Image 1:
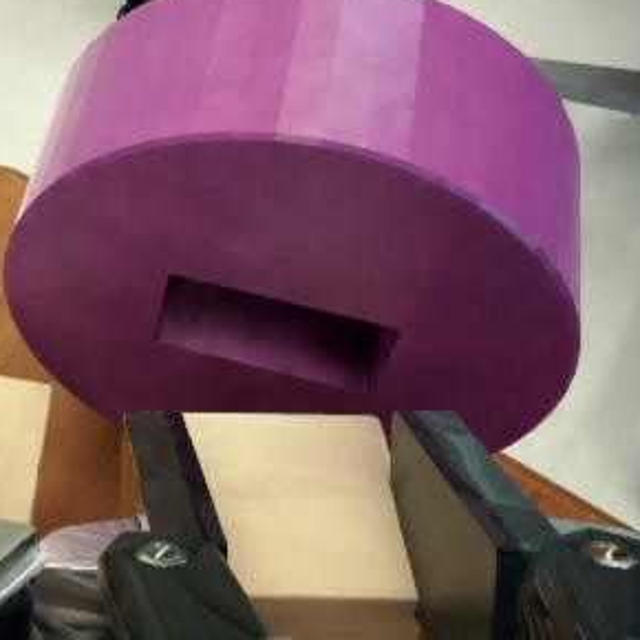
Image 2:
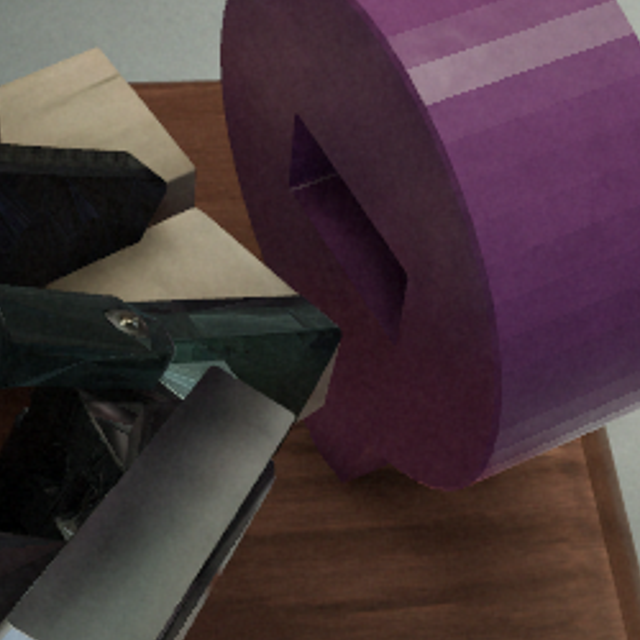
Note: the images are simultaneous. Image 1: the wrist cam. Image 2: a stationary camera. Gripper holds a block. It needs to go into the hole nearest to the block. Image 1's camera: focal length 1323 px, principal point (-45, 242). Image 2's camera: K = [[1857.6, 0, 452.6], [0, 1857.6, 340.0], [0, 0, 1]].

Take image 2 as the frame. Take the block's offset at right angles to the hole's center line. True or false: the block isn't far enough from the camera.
False

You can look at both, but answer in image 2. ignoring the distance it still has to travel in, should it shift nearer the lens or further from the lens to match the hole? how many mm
nearer the lens, 5.3 mm

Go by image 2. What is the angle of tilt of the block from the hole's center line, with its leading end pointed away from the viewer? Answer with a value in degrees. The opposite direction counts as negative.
17

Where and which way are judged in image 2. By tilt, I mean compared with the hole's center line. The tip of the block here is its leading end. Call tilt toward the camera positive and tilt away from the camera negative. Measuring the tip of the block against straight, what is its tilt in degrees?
-17°

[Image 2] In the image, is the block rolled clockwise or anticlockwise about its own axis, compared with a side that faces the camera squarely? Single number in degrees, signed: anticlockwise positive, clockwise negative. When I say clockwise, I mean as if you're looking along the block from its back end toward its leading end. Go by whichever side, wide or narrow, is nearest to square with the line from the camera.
33

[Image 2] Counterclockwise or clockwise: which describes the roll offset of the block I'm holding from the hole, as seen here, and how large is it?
Counterclockwise, 4°.

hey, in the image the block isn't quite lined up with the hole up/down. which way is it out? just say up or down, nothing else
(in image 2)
down

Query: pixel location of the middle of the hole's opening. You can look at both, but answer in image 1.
(271, 335)

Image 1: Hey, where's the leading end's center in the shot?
(259, 446)

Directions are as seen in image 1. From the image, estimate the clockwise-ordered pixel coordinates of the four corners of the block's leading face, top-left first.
(155, 409), (379, 412), (359, 481), (147, 478)

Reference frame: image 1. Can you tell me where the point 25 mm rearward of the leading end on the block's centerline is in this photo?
(288, 603)

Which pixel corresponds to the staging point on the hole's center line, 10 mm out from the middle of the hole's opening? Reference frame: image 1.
(261, 394)

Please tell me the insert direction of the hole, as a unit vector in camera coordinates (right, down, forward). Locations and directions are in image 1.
[0.28, -0.75, 0.60]

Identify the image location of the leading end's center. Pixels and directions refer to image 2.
(261, 304)

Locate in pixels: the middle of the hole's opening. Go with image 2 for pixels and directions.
(345, 228)

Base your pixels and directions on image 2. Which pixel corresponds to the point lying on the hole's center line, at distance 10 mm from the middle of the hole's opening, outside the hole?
(280, 253)

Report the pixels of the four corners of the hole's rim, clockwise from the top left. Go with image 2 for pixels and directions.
(295, 110), (408, 275), (395, 348), (288, 187)

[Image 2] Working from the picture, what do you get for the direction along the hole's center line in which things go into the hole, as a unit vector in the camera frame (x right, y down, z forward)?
[0.85, -0.35, 0.39]

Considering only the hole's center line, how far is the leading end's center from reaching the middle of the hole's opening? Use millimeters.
13.4 mm

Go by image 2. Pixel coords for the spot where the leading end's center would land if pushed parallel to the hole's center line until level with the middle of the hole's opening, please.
(347, 271)

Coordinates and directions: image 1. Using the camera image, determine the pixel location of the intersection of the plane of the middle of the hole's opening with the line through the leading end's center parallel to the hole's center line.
(273, 367)

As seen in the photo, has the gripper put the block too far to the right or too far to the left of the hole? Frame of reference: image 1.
It has put it too far to the right.

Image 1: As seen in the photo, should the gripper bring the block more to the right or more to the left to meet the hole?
It should bring it more to the left.
